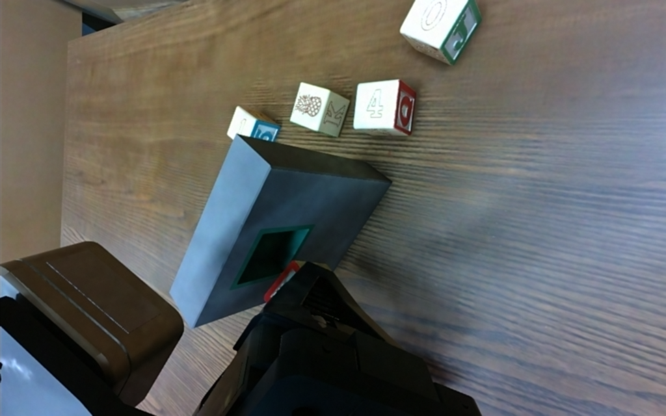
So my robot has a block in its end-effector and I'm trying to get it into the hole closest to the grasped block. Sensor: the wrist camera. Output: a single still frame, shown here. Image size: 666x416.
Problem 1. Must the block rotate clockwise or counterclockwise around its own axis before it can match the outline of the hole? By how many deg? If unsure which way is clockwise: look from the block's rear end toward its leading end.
counterclockwise, 10 degrees
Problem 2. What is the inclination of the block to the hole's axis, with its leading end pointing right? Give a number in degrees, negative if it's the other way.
6
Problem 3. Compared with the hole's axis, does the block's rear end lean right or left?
left
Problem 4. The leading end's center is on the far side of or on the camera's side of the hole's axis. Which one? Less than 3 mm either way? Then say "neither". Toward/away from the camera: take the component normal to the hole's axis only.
far side
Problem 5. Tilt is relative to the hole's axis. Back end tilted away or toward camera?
toward
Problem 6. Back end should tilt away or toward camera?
away
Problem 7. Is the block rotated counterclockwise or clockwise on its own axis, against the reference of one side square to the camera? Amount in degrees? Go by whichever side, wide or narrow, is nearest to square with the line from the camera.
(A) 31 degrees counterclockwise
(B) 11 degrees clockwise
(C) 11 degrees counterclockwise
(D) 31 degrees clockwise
A
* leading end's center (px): (295, 278)
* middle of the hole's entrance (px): (274, 255)
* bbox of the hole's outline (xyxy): [236, 228, 309, 284]
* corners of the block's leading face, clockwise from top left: (292, 258), (325, 262), (298, 295), (262, 296)
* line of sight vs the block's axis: 62 degrees
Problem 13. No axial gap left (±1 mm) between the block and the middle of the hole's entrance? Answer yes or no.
no
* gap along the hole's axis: 12.1 mm
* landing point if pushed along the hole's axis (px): (283, 264)
